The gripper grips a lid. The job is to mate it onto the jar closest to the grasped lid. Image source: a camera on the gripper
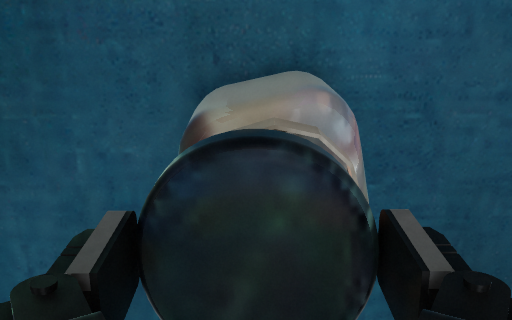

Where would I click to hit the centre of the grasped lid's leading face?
[255, 242]
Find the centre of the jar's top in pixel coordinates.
[277, 208]
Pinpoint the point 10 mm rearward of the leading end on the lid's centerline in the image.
[255, 257]
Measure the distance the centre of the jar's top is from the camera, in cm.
18.9 cm
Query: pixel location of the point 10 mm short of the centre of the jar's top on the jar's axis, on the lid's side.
[278, 220]
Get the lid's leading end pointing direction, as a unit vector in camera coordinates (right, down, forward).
[0.00, -0.28, 0.96]
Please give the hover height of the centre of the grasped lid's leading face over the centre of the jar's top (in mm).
35.5 mm
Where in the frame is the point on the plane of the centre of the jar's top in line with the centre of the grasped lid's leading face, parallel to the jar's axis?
[255, 196]
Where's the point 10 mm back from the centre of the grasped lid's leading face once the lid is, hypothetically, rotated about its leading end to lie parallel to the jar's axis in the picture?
[255, 258]
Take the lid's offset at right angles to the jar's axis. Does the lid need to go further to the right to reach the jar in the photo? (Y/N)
Y
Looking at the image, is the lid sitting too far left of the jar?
Yes
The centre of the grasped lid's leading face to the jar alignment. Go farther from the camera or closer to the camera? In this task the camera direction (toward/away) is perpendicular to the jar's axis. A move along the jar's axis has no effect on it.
farther
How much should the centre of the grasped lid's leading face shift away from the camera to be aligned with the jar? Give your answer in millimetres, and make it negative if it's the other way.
5.2
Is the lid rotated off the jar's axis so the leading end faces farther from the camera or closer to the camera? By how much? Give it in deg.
farther, 2°
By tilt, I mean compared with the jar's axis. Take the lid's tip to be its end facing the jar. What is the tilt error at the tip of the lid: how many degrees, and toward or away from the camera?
2° away from the camera
